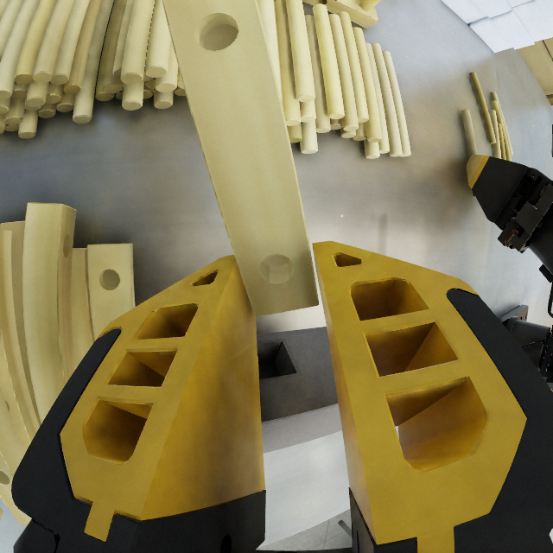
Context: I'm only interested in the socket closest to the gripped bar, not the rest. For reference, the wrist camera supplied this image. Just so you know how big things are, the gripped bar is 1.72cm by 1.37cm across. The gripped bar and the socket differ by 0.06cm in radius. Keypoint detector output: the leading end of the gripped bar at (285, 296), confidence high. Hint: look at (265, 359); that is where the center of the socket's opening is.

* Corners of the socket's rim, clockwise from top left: (234, 346), (282, 340), (297, 373), (246, 381)
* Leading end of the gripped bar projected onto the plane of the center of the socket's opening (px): (264, 358)

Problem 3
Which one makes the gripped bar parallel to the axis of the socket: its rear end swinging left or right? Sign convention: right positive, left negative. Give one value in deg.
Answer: 25

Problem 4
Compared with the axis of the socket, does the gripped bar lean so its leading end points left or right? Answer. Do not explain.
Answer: Right

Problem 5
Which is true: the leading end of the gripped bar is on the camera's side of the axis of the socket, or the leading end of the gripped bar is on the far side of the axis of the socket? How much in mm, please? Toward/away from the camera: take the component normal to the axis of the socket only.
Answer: 0.2 mm to the far side

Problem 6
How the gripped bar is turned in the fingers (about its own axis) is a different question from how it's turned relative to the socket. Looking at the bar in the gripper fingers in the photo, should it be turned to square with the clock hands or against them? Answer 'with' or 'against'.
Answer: with

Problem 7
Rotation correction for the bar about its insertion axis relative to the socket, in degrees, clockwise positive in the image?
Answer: -18

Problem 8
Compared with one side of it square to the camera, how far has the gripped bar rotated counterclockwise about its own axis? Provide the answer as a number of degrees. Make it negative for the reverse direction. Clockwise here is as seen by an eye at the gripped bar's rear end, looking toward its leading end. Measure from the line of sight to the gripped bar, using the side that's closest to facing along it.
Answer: -5
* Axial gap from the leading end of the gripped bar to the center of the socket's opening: 29.0 mm
